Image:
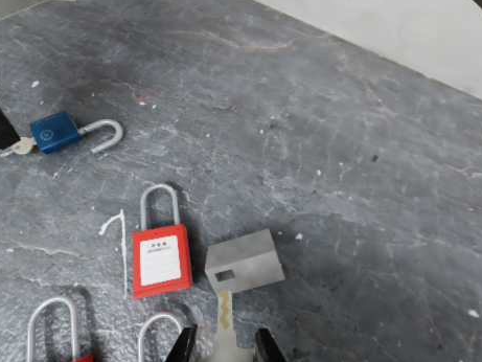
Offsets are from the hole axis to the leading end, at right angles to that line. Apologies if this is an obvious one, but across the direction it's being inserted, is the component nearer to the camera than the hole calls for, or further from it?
nearer
